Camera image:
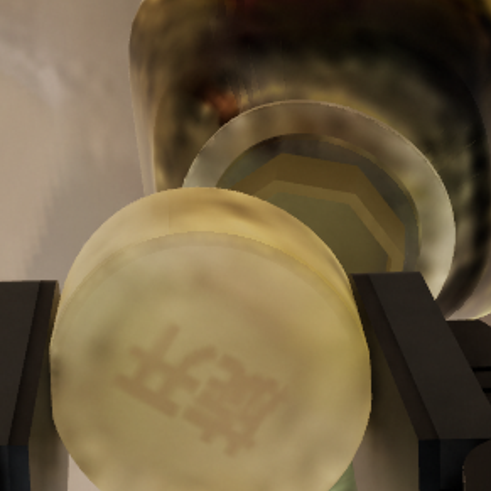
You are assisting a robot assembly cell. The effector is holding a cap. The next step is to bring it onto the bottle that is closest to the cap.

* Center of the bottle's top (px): (301, 275)
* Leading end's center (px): (206, 328)
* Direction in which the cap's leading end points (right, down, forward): [0.06, -0.07, 1.00]
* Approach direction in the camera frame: [0.23, -0.17, 0.96]
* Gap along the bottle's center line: 35 mm
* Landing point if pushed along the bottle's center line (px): (241, 206)

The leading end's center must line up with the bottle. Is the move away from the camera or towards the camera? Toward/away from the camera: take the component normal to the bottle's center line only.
Away

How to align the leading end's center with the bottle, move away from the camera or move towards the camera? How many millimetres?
Away, 7 mm

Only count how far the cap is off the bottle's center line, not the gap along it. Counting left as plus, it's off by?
9 mm

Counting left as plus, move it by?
-9 mm

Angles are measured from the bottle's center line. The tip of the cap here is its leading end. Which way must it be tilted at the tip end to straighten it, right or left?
right

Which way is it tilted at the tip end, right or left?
left

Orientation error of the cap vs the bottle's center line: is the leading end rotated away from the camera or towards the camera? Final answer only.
Away

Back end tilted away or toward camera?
toward
